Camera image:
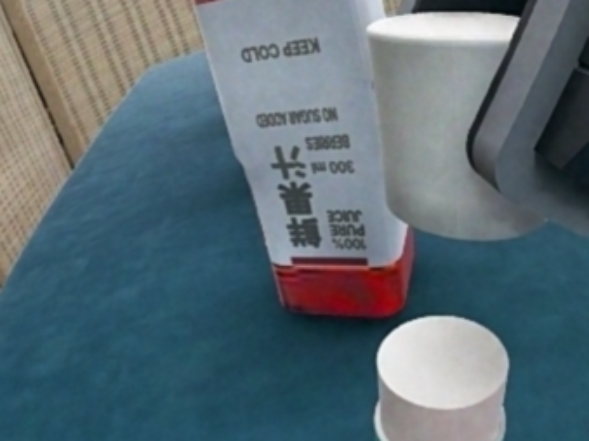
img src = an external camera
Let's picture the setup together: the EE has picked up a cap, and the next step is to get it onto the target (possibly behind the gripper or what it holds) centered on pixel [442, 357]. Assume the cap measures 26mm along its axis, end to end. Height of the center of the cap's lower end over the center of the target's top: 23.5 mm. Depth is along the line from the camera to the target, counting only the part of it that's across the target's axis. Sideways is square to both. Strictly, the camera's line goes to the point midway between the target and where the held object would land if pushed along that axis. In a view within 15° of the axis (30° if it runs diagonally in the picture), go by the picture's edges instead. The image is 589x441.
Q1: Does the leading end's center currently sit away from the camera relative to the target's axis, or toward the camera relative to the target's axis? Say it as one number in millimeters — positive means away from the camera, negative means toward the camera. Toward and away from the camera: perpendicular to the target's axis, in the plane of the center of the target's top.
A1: 9.4
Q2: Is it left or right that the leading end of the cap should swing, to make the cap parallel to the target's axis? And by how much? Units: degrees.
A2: Right, 2.3°
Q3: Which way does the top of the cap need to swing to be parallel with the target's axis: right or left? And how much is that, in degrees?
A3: Left, 2.3°
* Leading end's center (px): (467,198)
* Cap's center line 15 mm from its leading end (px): (466,101)
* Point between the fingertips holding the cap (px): (494,112)
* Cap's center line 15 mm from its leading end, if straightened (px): (462,101)
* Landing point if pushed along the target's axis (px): (467,321)
